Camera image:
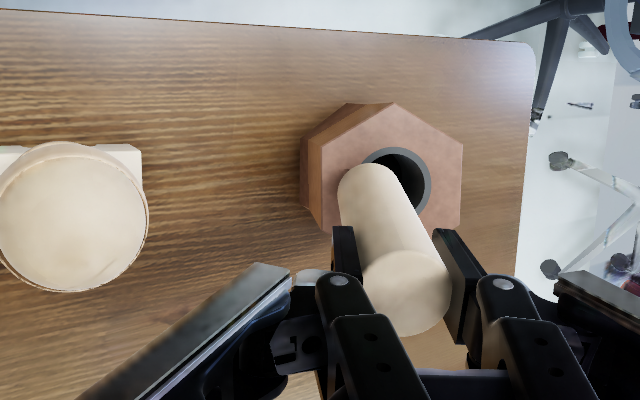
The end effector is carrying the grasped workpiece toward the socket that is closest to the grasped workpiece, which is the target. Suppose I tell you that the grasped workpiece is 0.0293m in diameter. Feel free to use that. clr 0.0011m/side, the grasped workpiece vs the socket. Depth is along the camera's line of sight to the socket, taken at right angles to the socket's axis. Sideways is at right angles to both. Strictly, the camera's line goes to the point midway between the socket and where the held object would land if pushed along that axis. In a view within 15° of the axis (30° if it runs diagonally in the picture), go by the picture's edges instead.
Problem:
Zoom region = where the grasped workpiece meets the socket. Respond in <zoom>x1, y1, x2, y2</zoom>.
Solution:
<zoom>240, 130, 490, 380</zoom>
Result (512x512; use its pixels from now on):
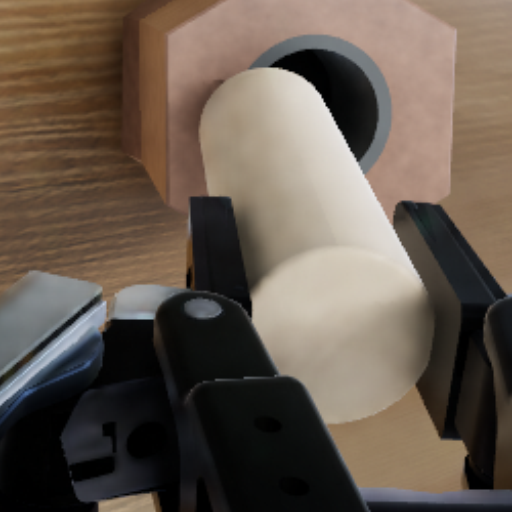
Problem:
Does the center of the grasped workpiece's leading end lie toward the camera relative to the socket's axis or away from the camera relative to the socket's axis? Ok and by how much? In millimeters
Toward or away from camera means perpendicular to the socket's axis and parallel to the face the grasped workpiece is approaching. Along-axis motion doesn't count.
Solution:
10 mm toward
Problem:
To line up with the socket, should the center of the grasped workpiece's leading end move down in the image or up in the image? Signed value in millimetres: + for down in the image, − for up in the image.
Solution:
-8
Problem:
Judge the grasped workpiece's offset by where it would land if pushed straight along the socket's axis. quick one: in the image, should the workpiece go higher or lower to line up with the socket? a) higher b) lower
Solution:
a
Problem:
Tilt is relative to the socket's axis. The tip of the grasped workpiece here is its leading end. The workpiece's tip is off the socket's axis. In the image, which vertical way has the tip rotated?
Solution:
Up
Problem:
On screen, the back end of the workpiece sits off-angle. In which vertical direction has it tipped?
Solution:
Down
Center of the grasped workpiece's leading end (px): (263, 128)
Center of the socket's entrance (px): (312, 117)
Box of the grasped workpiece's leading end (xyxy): [199, 66, 328, 188]
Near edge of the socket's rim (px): (256, 82)
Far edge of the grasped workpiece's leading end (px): (316, 160)
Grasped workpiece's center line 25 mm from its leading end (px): (277, 170)
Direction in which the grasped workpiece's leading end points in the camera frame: [-0.02, -0.35, 0.94]
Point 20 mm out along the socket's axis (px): (338, 130)
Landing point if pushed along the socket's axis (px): (259, 125)
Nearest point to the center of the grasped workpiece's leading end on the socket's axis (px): (317, 119)
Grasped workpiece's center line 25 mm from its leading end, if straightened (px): (291, 148)
